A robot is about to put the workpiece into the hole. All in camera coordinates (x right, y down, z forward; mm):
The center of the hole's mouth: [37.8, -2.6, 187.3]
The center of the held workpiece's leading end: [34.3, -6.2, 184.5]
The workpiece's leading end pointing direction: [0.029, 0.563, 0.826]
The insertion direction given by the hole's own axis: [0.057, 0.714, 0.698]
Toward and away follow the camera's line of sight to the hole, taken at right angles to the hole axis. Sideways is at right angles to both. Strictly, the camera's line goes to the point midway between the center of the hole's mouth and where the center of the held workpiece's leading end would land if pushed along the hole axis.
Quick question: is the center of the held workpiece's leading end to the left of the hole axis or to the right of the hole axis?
Left
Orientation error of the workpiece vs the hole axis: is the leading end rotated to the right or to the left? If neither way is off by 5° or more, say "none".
none
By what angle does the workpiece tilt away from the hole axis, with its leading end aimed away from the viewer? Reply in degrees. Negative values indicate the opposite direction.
11
